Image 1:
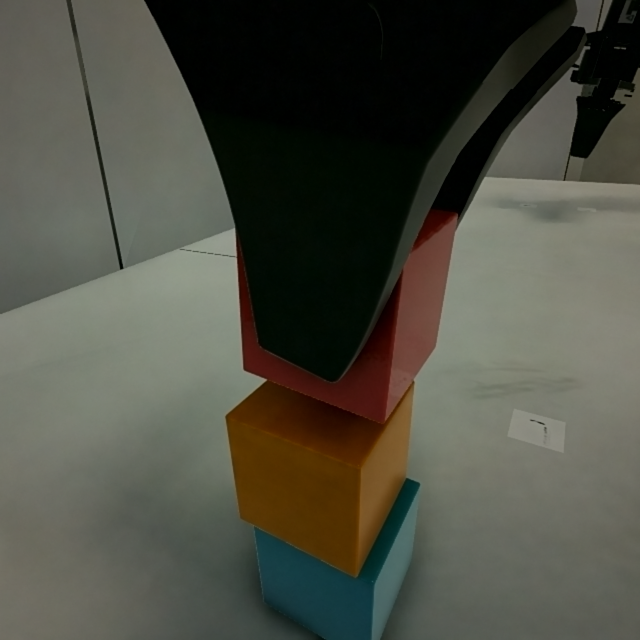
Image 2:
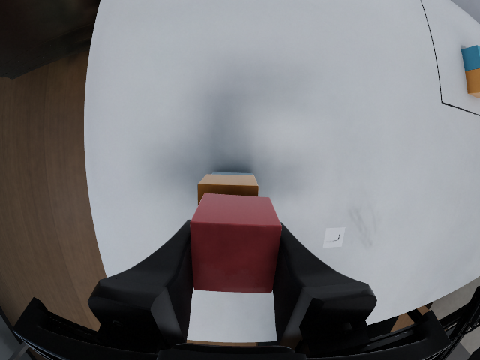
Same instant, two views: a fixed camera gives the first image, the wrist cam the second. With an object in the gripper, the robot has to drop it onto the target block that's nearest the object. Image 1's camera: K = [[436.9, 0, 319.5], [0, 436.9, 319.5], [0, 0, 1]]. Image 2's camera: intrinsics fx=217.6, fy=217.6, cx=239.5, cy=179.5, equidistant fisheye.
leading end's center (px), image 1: [344, 359]
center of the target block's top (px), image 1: [324, 396]
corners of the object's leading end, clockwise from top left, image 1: [241, 371], [318, 314], [436, 348], [383, 426]
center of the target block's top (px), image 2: [227, 214]
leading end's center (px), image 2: [235, 225]
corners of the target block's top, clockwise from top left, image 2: [196, 183], [259, 185], [255, 241], [198, 239]
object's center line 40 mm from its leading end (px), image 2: [234, 262]
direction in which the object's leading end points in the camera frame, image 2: [-0.01, -0.24, 0.97]
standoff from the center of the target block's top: 10.1 mm
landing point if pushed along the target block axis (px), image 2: [235, 219]
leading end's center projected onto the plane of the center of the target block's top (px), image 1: [344, 389]
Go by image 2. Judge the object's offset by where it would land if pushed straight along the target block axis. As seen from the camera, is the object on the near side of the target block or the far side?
far
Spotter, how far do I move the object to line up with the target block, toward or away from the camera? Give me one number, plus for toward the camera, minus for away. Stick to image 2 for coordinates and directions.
+3.1 mm
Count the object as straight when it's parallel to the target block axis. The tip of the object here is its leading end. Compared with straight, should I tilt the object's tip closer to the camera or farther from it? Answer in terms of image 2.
Farther from the camera.
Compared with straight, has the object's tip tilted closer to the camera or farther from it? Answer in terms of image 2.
Closer to the camera.
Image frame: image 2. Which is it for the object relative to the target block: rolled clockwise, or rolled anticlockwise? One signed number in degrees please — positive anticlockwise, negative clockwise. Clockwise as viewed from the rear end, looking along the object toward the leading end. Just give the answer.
-1
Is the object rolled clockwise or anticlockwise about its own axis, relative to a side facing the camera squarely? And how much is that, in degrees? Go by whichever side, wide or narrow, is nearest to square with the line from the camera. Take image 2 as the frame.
clockwise, 1 deg
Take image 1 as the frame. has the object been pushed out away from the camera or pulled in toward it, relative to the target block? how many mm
pushed out away from the camera, 3.5 mm
